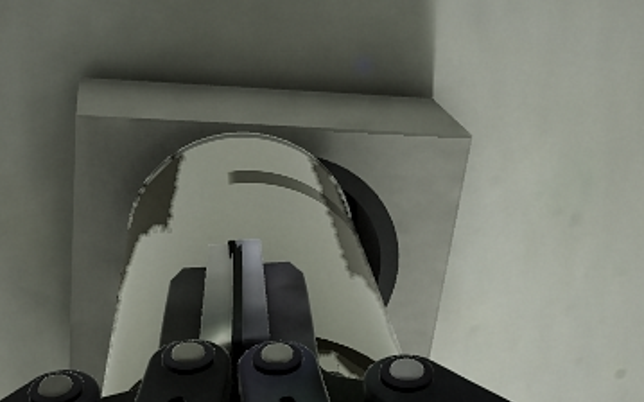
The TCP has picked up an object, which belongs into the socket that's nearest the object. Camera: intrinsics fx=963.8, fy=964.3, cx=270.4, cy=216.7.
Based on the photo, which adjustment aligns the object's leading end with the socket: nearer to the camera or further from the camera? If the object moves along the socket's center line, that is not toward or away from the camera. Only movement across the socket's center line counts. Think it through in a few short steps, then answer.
Leading end at (240, 239), socket at (277, 271)
Gap along the axis ≈ 19.1 mm
Pushed straight in, it lands at (233, 216)
Its miss has a component of 65.9 px nearer to the camera
Scale that way ≈ 2.56 px/mm
Offset = 65.9 / 2.56 = 25.7 mm
Answer: further
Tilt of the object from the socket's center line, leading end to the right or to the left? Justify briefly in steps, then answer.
Leading end at (240, 239)
10 mm back along its center line: (242, 252)
If it were straight, that would be at (244, 253)
The difference has a component of 2.5 px to the left
At about 3.16 px/mm, that's 2.5 / 3.16 = 0.8 mm
Its tail end leans asin(0.8 / 10) = 5° that way, so its leading end points to the right
Answer: right
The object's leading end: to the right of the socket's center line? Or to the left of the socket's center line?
left
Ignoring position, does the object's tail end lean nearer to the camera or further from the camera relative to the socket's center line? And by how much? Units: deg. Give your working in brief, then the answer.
If it were straight, the object would be seen about 26° from end-on
It's seen about 25° from end-on
Its tail end leans 26 - 25 = 1° nearer to the camera, so its leading end points further from the camera
Answer: 1° nearer
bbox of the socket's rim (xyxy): [172, 172, 380, 362]
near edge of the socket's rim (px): (247, 178)
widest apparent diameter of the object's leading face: 225 px
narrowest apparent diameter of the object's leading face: 204 px
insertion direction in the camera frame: [-0.16, -0.40, 0.90]
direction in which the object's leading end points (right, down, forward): [-0.07, -0.39, 0.92]
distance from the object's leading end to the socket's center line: 27.1 mm
